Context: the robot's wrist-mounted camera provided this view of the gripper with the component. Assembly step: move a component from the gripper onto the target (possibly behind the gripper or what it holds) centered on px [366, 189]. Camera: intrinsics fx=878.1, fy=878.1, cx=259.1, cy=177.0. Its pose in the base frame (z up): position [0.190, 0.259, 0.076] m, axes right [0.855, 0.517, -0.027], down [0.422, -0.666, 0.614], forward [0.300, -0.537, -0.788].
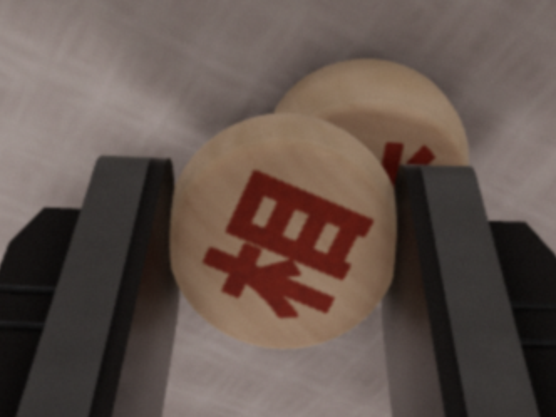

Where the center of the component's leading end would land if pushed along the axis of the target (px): (283, 185)

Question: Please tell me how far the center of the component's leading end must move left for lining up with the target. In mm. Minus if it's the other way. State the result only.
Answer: -9.5

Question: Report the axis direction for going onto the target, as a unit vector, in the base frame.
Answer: [0.00, 0.00, -1.00]

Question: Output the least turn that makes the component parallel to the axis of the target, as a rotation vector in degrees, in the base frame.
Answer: [15, 9, 0]

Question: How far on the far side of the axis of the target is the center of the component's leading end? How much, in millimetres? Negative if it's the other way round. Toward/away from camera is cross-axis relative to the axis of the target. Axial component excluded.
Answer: -1.3

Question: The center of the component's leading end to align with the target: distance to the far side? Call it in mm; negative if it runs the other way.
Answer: 1.3

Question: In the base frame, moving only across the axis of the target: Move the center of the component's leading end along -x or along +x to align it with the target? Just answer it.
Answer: +x
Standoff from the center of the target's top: 4.6 mm

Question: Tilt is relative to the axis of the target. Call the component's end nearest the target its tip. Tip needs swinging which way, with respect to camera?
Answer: Toward the camera.

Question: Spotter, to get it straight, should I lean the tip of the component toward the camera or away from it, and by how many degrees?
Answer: Toward the camera, 18°

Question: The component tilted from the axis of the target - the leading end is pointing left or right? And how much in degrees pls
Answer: 1° left

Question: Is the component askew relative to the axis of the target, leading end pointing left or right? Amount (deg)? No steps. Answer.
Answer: 1° left
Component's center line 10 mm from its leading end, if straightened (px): (283, 274)
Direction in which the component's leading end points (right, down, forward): [0.03, -0.34, 0.94]
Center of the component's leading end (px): (283, 211)
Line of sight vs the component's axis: 22°

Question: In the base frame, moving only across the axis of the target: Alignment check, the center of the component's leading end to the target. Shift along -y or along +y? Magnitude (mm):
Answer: 4.6 mm +y
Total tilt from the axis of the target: 18°
